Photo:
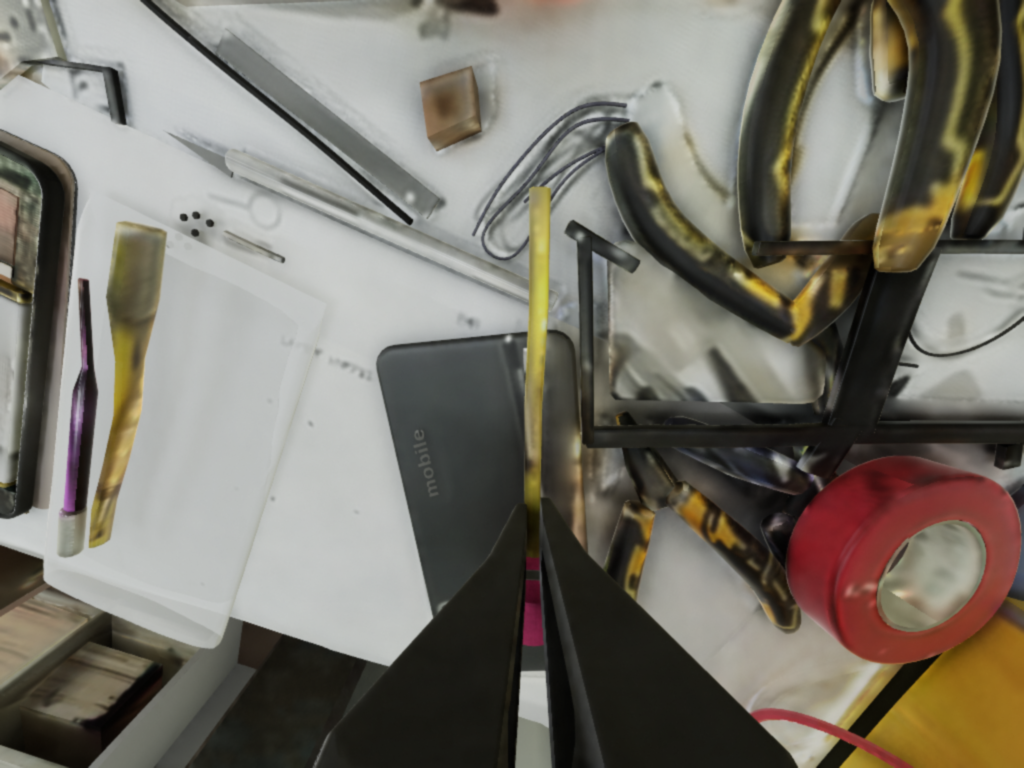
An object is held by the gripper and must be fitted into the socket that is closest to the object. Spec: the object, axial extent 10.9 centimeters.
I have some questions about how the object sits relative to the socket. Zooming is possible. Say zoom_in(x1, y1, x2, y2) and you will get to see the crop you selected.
zoom_in(480, 440, 630, 590)
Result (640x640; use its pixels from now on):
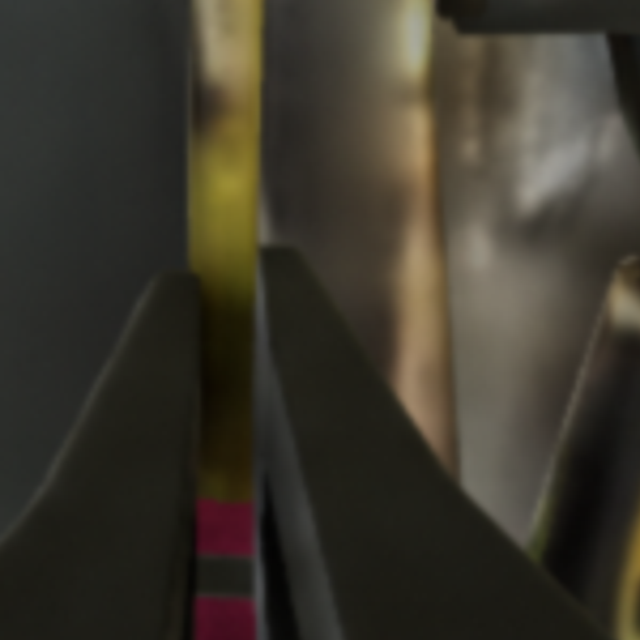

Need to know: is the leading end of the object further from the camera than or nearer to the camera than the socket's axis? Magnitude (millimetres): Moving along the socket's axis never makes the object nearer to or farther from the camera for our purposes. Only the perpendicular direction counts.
0.2 mm nearer

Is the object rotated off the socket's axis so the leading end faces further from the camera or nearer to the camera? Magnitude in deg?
3.0° further

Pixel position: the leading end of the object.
(224, 492)

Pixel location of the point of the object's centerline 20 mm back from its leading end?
(229, 278)

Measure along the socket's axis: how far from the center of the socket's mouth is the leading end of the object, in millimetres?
8.2 mm

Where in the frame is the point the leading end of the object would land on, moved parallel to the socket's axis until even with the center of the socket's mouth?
(222, 577)
